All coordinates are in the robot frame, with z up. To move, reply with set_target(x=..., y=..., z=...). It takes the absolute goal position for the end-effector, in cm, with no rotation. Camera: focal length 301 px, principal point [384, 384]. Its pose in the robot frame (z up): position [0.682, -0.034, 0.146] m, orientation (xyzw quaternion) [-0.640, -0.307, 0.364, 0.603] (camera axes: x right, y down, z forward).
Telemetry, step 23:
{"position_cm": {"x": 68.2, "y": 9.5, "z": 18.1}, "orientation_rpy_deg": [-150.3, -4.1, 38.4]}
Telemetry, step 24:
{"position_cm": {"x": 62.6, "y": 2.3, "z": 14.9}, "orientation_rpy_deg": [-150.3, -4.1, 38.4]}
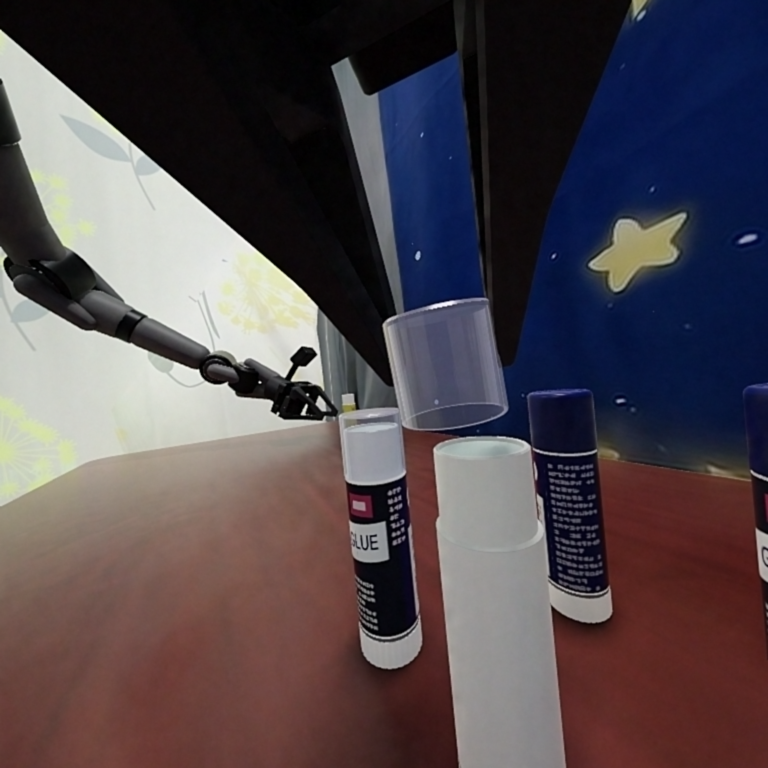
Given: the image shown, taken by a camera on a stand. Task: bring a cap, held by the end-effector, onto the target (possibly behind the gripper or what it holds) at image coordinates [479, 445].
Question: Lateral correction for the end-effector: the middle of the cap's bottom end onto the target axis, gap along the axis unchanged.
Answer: set_target(x=62.8, y=2.9, z=14.9)
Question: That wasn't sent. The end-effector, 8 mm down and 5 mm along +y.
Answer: set_target(x=62.6, y=2.8, z=14.1)
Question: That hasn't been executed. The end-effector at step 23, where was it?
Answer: {"x": 68.2, "y": 9.5, "z": 18.1}
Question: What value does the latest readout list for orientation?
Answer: [-150.3, -4.1, 38.4]
